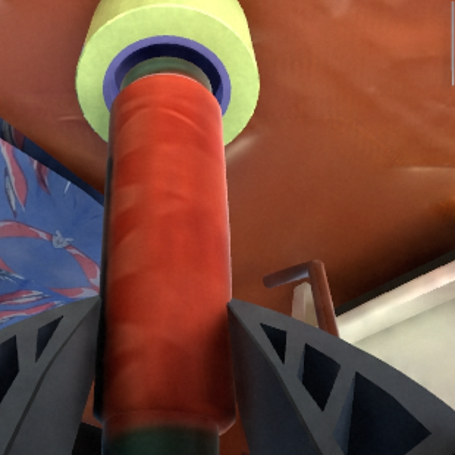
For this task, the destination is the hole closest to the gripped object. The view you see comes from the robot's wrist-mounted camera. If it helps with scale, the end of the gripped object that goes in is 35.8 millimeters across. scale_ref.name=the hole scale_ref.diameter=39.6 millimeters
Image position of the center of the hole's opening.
[166, 94]
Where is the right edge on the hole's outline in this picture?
[222, 96]
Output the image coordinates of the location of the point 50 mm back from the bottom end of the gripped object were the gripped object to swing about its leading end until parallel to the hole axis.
[160, 196]
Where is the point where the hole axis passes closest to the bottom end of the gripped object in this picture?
[166, 100]
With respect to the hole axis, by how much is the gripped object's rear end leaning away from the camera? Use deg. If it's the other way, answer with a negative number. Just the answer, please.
+7
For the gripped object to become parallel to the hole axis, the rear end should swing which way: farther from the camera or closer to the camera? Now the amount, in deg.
Closer, 7 deg
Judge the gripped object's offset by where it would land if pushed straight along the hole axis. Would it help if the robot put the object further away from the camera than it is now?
Yes
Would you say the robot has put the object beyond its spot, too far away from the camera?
No
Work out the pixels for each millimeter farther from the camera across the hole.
2.4
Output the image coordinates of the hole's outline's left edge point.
[110, 91]
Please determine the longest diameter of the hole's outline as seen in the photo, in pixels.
112 px
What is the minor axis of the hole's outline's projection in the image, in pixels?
94 px
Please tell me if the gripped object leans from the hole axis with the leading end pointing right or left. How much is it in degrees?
Left, 1 deg
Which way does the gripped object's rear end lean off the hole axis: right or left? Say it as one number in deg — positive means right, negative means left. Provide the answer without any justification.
+1
